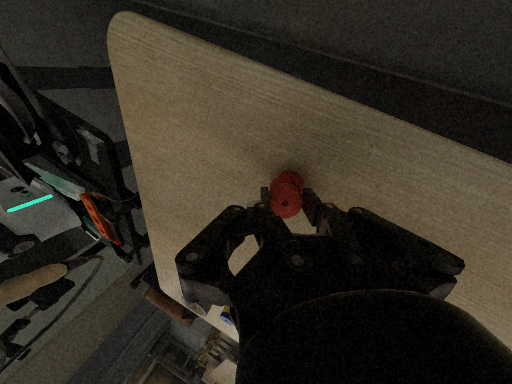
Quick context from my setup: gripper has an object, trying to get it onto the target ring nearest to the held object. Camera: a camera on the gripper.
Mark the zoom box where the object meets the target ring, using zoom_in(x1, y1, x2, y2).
zoom_in(230, 150, 330, 250)
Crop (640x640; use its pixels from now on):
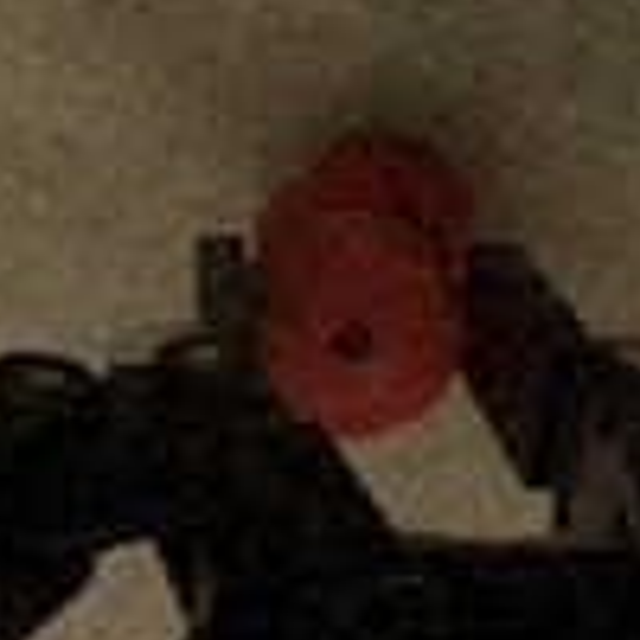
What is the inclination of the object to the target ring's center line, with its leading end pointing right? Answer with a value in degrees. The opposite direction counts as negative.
-18
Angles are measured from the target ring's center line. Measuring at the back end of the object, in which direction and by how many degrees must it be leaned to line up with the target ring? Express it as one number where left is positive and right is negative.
+18°
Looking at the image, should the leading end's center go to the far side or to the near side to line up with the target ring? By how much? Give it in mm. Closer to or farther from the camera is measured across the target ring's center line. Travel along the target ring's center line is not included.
Far side, 2.1 mm
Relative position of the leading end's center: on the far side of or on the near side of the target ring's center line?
Near side
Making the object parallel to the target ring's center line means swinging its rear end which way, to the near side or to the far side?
Far side
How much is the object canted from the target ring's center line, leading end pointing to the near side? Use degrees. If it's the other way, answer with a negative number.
-22
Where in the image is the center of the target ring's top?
(349, 263)
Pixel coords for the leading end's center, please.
(340, 316)
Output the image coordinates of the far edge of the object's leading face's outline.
(307, 412)
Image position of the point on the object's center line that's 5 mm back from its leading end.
(346, 328)
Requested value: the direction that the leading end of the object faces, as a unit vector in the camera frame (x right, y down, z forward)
[-0.03, -0.34, 0.94]
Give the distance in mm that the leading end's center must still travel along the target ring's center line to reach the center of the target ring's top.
17.9 mm
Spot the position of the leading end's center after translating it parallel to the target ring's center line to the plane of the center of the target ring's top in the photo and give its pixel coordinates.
(367, 260)
